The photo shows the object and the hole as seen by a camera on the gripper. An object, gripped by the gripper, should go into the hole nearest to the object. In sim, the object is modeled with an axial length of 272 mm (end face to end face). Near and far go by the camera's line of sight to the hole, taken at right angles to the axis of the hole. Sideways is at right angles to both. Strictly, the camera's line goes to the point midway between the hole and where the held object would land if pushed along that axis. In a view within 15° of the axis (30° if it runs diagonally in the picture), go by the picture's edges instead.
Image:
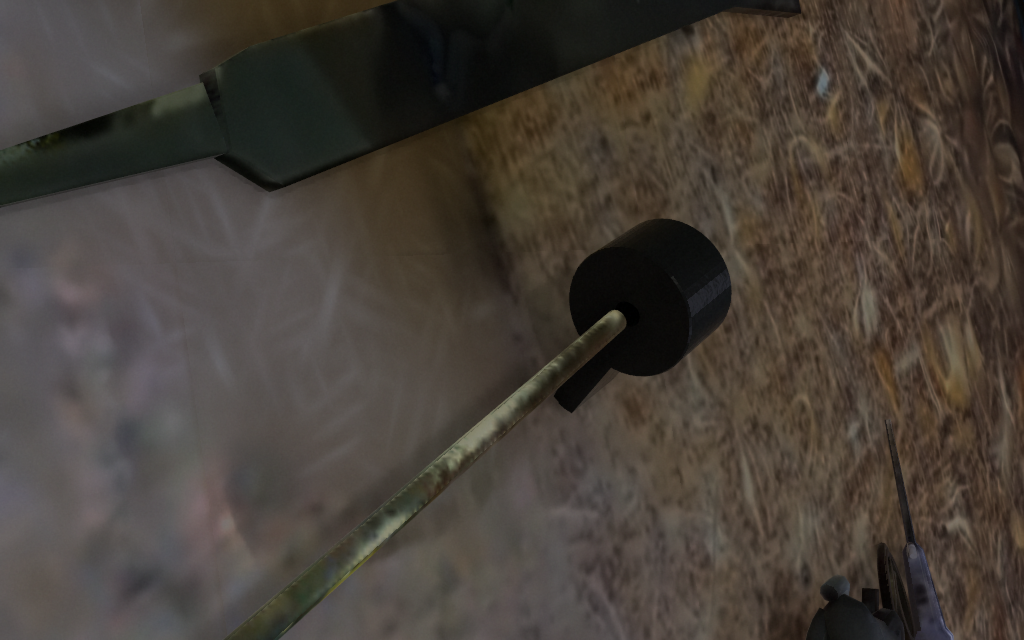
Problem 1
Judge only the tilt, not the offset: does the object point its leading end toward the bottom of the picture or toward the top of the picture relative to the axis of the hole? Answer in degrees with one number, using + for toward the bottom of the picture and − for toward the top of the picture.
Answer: 0
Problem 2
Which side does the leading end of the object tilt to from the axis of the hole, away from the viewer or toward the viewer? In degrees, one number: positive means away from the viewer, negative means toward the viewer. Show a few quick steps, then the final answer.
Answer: If it were straight, the object would be seen about 38° from end-on
It's seen about 42° from end-on
Its tail end leans 42 - 38 = 4° away from the viewer, so its leading end points toward the viewer
Answer: -4
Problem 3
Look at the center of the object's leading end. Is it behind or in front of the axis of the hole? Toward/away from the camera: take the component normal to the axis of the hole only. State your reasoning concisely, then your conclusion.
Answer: Leading end at [617, 320], hole at [627, 313]
Gap along the axis ≈ 6.1 mm
Pushed straight in, it lands at [631, 309]
Its miss has a component of 6.2 px toward the viewer
Scale that way ≈ 3.82 px/mm
Offset = 6.2 / 3.82 = 1.6 mm
Answer: in front
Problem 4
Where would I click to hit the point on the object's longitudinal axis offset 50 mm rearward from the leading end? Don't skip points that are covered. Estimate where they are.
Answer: [463, 437]
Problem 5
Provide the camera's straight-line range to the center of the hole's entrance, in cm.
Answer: 23.8 cm
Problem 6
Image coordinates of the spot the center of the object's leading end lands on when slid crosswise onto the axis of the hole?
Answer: [612, 324]
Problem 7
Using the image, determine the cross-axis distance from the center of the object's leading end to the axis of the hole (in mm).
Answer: 1.6 mm
